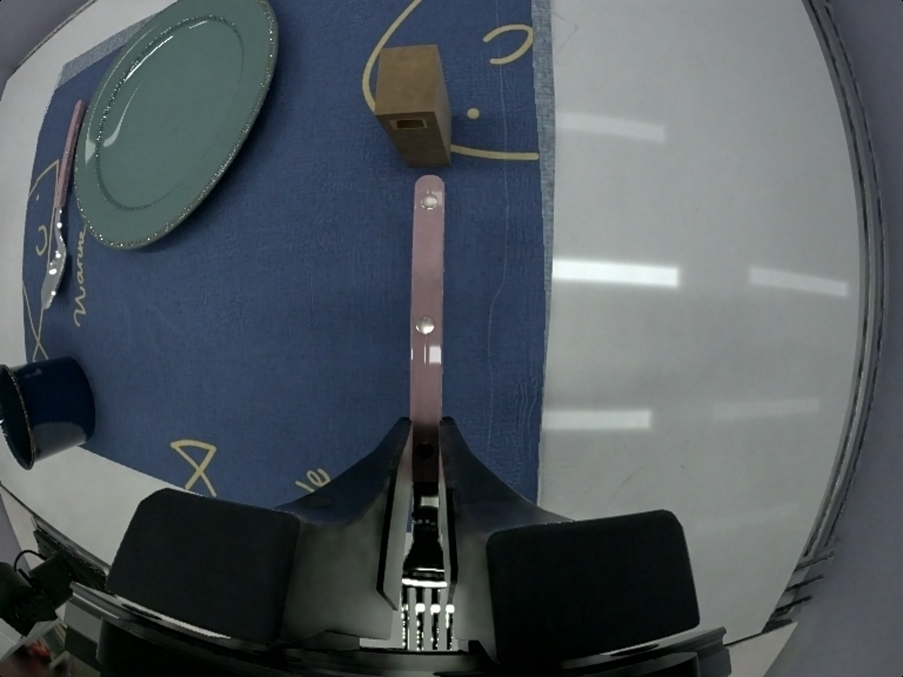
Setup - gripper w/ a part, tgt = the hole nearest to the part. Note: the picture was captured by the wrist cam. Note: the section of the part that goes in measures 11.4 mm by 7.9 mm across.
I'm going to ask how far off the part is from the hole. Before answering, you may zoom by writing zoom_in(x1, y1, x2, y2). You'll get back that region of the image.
zoom_in(340, 60, 560, 280)
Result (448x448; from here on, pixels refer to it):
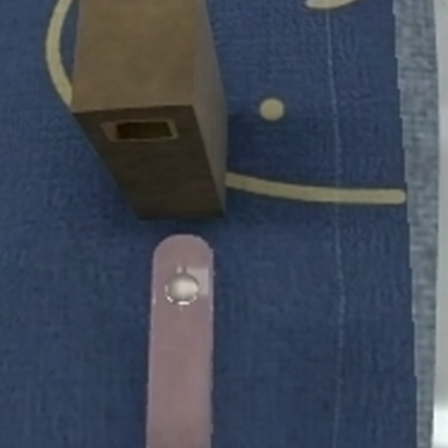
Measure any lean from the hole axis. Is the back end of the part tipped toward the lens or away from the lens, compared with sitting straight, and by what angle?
Toward the lens, 7°
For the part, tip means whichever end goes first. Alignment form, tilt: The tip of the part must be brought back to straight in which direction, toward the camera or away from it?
The tip must be brought back 7° toward the camera.
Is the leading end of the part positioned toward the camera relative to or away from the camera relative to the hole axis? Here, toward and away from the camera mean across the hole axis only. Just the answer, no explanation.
toward
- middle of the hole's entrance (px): (140, 130)
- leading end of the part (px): (184, 241)
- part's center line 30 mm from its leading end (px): (180, 389)
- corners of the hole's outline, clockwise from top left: (106, 123), (166, 120), (173, 137), (115, 140)
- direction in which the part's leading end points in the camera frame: [0.01, -1.00, 0.01]
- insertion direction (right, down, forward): [0.02, -0.99, -0.11]
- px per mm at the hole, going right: 4.9
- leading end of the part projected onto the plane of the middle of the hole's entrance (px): (187, 125)
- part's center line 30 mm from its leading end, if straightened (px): (180, 392)
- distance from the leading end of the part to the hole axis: 1.0 cm
